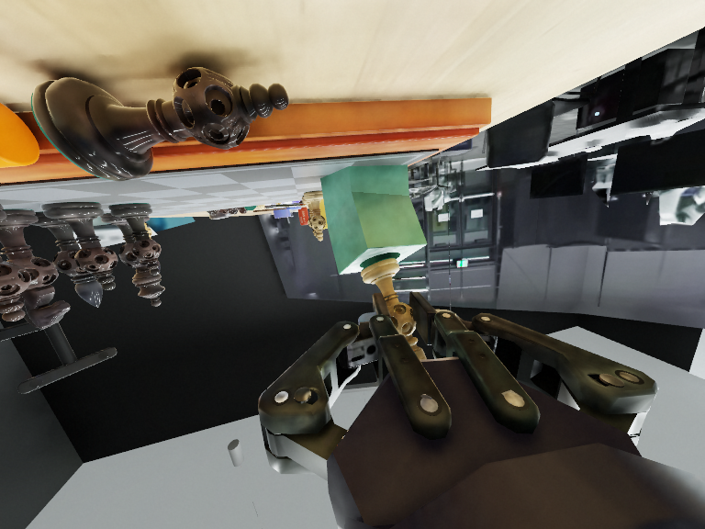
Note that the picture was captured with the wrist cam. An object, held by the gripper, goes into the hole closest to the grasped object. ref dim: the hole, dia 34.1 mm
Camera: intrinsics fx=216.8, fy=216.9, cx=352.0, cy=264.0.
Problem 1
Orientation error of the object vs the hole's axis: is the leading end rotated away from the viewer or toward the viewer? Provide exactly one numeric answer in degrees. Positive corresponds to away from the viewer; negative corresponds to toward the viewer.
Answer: -1
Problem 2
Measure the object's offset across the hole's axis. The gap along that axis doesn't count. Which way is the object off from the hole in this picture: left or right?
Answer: left
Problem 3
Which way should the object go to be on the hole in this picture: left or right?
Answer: right
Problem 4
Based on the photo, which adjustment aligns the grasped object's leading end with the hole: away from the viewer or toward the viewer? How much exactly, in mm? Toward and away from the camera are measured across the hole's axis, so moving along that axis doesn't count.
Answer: Hard to tell from this view: probably between 6 mm toward and 7 mm away. I'd look again from closer, or from another side.
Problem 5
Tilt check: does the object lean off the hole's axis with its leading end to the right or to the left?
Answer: left
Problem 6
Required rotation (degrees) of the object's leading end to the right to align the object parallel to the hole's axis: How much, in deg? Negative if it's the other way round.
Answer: 4
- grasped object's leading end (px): (378, 265)
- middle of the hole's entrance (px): (379, 260)
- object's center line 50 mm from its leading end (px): (402, 328)
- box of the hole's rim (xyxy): [359, 252, 400, 268]
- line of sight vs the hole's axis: 75°
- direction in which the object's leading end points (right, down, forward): [-0.32, -0.91, 0.26]
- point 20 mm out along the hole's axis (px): (387, 284)
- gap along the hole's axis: 4 mm
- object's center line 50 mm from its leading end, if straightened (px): (397, 329)
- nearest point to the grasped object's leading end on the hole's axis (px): (381, 265)
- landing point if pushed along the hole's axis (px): (376, 260)
